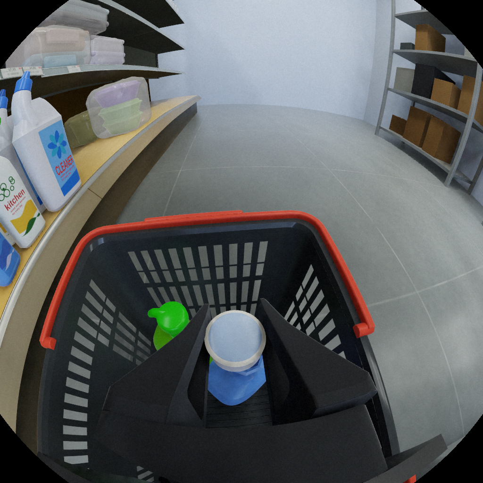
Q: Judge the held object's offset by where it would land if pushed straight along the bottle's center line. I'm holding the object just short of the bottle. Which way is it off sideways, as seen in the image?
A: Left.
